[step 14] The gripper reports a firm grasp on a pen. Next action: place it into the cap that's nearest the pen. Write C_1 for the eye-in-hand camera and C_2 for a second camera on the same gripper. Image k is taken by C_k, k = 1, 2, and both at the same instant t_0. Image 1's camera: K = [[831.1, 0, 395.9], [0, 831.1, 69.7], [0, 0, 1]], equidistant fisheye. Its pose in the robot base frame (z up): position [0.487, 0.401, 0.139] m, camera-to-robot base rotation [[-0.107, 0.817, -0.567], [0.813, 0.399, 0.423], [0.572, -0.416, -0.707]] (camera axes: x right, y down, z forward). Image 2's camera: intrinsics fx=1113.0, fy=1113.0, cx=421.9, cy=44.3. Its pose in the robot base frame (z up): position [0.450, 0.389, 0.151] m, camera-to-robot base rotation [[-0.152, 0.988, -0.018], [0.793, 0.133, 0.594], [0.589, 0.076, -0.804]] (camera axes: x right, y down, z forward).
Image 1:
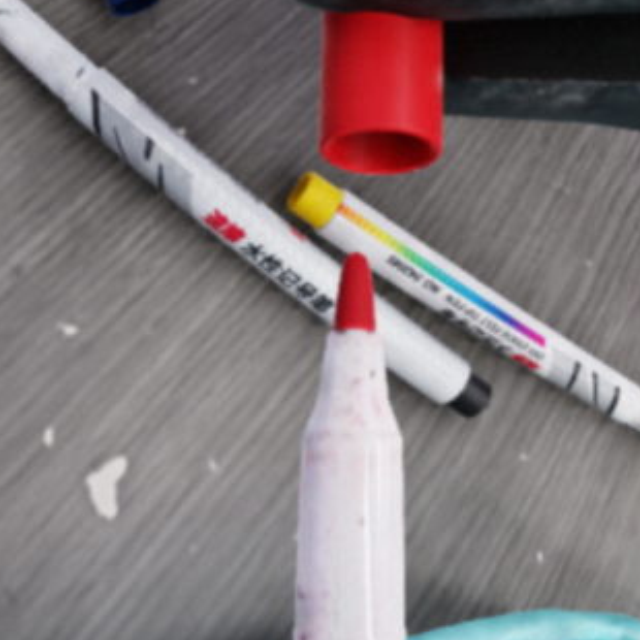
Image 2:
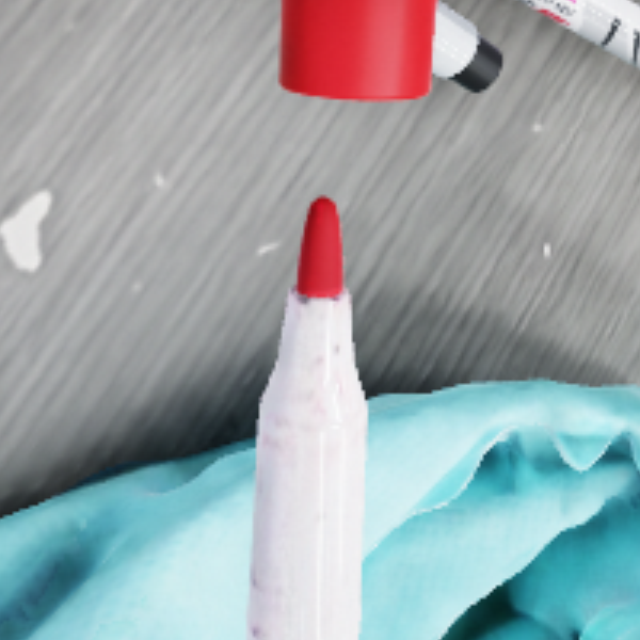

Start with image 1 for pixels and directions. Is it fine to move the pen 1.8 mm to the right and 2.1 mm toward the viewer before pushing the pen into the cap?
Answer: Yes. It's already straight, so go ahead.
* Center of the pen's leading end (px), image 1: (356,252)
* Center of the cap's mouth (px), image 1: (380,153)
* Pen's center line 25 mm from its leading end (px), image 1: (350,548)
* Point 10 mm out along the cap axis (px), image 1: (378,265)
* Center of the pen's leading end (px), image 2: (323,197)
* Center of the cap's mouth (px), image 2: (354,90)
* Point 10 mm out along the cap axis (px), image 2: (347,227)
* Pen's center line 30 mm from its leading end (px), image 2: (304,583)
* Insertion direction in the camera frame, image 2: [0.06, -0.99, -0.10]
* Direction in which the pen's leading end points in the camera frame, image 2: [0.06, -0.99, -0.09]
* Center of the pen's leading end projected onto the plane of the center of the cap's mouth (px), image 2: (329,84)
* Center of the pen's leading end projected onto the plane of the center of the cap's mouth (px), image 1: (358,162)
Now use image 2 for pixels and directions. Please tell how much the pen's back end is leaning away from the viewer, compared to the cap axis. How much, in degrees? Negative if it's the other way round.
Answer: 0
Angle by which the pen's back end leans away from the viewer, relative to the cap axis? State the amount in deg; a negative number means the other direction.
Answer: 0
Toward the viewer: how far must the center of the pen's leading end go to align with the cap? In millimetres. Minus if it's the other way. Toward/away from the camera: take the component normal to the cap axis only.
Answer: 2.2
